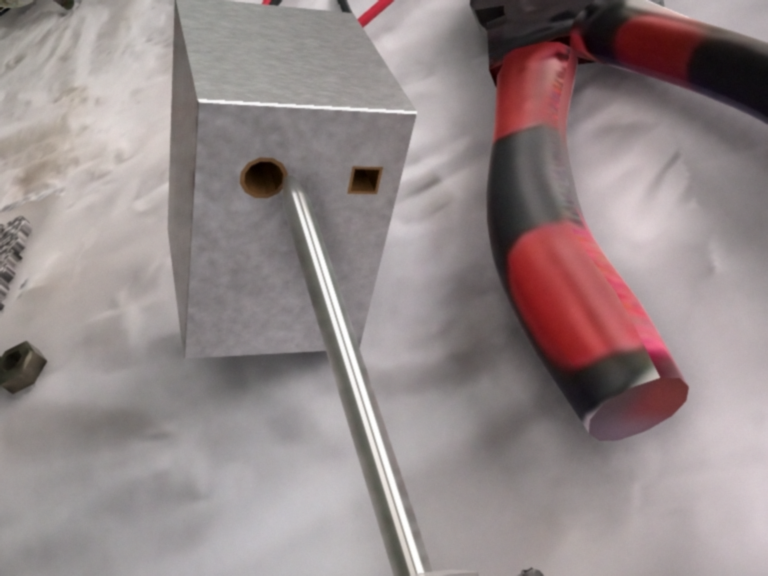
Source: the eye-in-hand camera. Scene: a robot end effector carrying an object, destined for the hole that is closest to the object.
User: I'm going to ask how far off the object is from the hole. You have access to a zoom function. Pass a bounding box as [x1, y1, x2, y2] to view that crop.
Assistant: [210, 110, 370, 270]
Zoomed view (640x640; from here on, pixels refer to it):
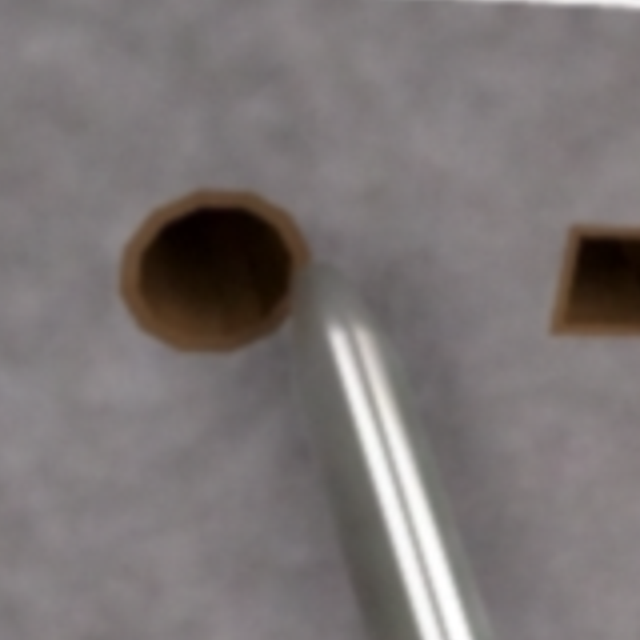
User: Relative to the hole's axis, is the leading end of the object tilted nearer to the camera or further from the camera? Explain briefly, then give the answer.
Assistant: If it were straight, the object would be seen about 34° from end-on
It's seen about 44° from end-on
Its back end leans 44 - 34 = 10° further from the camera, so its leading end points nearer to the camera
=> Nearer
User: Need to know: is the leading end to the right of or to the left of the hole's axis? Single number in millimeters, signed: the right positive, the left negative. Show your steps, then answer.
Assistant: Leading end at (317, 280), hole at (215, 273)
Gap along the axis ≈ 3.0 mm
Pushed straight in, it lands at (304, 245)
Its miss has a component of 93.5 px to the right
Scale that way ≈ 21.79 px/mm
Offset = 93.5 / 21.79 = 4.3 mm
=> 4.3
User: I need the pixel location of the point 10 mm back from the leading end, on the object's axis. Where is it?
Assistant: (365, 434)
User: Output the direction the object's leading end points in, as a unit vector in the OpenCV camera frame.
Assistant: [-0.28, -0.75, 0.59]
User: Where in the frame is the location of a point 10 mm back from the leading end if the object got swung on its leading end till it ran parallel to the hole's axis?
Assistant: (360, 405)
